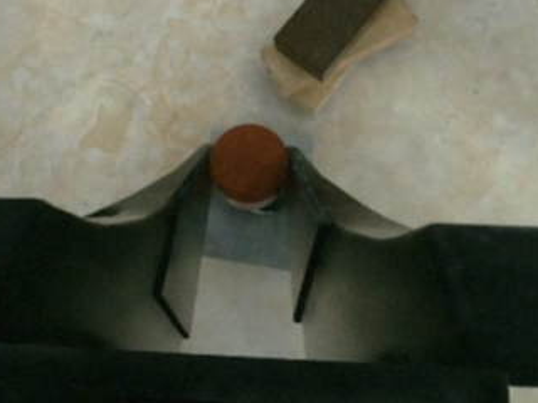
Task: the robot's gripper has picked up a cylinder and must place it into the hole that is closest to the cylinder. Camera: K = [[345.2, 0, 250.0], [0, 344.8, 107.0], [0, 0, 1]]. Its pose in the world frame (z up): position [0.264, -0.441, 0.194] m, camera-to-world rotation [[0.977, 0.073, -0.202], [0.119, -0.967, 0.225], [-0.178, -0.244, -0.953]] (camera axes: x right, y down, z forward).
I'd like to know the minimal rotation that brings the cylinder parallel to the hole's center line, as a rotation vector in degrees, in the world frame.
[8, -9, 0]
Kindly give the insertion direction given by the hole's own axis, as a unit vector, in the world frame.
[0.00, 0.00, -1.00]
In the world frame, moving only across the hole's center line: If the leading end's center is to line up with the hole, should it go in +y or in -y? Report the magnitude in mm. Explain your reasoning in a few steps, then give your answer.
Move right ≈ 4.3 mm, along [0.99, 0.12, 0.00]
Move down in the image ≈ 1.2 mm, along [0.12, -0.99, 0.00]
y: 4.3 × 0.12 + 1.2 × -0.99 = -0.7 mm
Answer: 0.7 mm -y
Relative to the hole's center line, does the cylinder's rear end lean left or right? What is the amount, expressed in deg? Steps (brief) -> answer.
Leading end at (250, 175)
20 mm back along its center line: (249, 166)
If it were straight, that would be at (240, 173)
The difference has a component of 8.2 px right
At about 2.5 px/mm, that's 8.2 / 2.5 = 3.3 mm
Its rear end leans asin(3.3 / 20) = 9° that way, so its leading end points left
Answer: 9 degrees right
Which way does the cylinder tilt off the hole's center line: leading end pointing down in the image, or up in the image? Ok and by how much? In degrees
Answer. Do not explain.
7 degrees down
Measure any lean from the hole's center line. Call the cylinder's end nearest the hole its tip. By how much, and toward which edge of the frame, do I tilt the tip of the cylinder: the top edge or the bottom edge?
7° toward the top edge
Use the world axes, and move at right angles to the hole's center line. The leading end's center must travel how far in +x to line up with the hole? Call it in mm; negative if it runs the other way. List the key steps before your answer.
Move right ≈ 4.3 mm, along [0.99, 0.12, 0.00]
Move down in the image ≈ 1.2 mm, along [0.12, -0.99, 0.00]
x: 4.3 × 0.99 + 1.2 × 0.12 = 4.4 mm
Answer: +4.4
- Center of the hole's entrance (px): (262, 179)
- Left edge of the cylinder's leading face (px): (216, 175)
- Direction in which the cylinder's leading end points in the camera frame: [0.01, 0.37, 0.93]
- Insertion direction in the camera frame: [0.18, 0.24, 0.95]
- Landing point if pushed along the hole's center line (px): (253, 176)
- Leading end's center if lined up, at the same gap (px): (259, 178)
